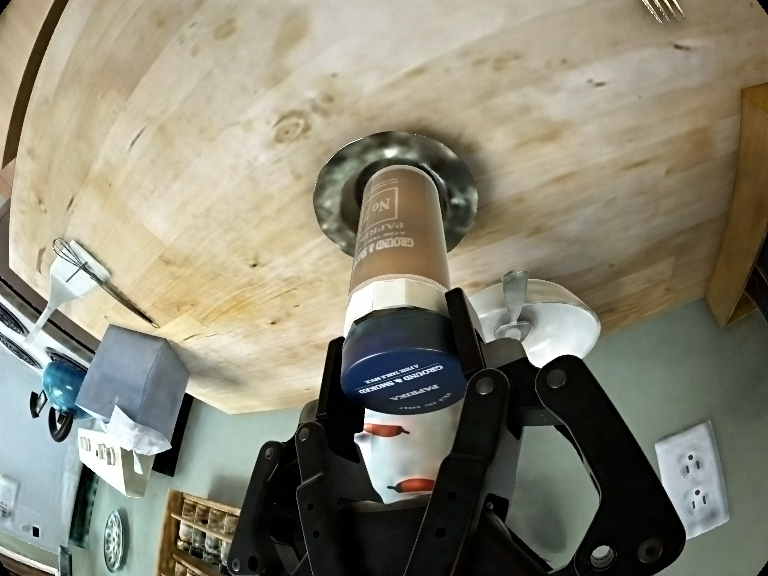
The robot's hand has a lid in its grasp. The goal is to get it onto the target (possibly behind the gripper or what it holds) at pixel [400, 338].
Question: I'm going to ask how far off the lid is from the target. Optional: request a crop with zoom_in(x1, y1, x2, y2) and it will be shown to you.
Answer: zoom_in(290, 230, 510, 450)
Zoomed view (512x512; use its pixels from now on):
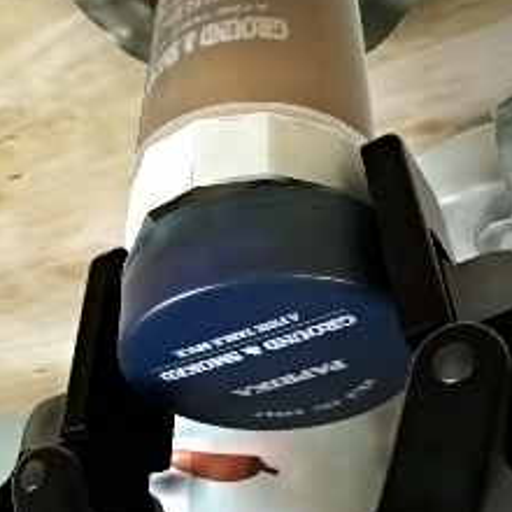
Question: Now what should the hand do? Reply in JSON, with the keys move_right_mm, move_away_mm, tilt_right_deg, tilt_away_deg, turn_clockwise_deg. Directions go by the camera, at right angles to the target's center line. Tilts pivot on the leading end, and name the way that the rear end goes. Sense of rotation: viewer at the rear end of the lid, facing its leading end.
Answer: {"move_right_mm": -3.0, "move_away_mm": -1.9, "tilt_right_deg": -1, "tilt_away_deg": 6, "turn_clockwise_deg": 0}
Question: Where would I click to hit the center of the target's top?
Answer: (256, 253)
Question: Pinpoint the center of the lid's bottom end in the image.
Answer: (273, 287)
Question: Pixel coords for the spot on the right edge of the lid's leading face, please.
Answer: (421, 282)
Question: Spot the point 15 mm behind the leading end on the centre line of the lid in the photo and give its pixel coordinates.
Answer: (276, 363)
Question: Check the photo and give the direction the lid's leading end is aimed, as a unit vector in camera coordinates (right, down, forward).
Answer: [0.02, -0.69, 0.73]
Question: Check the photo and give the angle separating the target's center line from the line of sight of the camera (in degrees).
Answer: 58.2°
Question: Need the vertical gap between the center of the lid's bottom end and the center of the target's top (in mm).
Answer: 6 mm
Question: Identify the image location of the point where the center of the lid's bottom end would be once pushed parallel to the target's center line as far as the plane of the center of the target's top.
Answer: (273, 258)
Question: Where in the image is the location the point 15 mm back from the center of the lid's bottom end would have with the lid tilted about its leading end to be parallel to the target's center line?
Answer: (273, 367)
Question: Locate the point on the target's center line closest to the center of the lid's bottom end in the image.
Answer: (255, 282)
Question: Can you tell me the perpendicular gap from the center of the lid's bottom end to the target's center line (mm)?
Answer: 4 mm
